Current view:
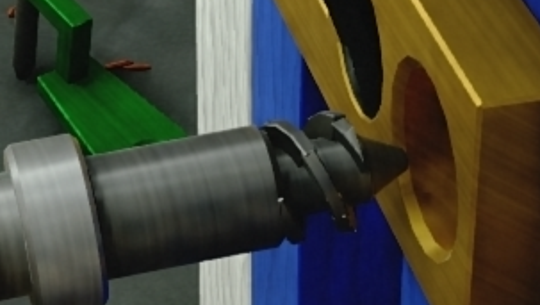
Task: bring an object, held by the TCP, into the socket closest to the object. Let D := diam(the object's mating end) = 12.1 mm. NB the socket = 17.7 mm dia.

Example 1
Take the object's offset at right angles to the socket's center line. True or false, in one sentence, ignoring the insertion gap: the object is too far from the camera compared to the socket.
True, it is too far from the camera.

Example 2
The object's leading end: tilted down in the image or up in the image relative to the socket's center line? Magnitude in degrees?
2.8° up

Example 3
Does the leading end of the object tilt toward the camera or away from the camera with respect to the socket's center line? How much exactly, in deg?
2.5° toward

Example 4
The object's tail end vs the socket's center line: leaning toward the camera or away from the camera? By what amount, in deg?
2.5° away

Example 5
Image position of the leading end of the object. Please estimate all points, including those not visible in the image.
(406, 158)

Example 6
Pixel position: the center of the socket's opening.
(426, 158)

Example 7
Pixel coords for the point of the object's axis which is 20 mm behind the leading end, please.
(204, 197)

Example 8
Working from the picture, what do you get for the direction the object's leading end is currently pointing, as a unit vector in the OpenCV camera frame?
[0.98, -0.18, 0.05]

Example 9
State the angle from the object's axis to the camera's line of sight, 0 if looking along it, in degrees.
76.8

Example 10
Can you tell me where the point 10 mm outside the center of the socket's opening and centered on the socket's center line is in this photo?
(324, 172)

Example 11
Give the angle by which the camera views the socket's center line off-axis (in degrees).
73.8

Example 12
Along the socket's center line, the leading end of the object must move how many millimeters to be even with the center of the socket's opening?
1 mm

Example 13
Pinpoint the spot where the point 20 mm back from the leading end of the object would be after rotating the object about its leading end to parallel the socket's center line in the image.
(204, 186)

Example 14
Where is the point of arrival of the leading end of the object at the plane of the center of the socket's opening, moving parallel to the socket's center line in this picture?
(415, 157)

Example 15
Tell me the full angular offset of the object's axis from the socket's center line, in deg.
3.8
